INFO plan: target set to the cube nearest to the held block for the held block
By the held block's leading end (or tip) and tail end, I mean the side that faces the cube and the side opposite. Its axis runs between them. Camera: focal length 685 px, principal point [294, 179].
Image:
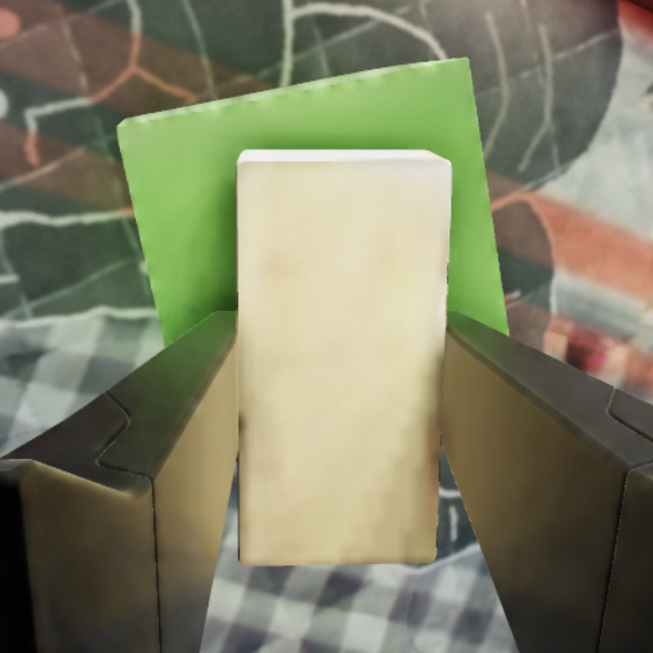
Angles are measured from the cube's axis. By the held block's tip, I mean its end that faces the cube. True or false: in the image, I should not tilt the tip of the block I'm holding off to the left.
False
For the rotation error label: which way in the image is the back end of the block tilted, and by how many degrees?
Left, 11.0°
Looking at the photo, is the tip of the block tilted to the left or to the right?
To the right.
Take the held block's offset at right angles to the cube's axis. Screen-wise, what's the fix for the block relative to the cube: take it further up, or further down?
Take it further up on the screen.
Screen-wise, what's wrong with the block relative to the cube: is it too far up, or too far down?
It's too far down on the screen.
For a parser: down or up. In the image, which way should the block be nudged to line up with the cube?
up
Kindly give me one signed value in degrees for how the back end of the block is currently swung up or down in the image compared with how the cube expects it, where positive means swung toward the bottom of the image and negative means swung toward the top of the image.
+2.1°
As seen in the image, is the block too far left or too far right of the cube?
Too far left
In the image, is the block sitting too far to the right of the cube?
No
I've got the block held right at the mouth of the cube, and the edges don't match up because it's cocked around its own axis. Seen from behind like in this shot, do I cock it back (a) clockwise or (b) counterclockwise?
b
